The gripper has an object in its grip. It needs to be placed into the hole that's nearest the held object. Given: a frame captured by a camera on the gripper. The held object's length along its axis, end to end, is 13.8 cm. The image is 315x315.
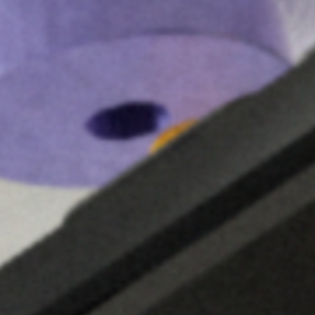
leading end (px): (179, 134)
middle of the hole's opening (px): (128, 121)
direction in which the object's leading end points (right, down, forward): [-0.44, -0.80, 0.41]
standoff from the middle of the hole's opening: 3.0 mm
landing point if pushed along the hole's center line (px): (176, 117)
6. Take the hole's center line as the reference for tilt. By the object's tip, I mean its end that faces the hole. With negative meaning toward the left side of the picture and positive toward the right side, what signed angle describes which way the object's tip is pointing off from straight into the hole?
-16°
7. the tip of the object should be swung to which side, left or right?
right
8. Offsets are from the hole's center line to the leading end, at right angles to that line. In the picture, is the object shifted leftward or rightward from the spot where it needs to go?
It's shifted rightward.
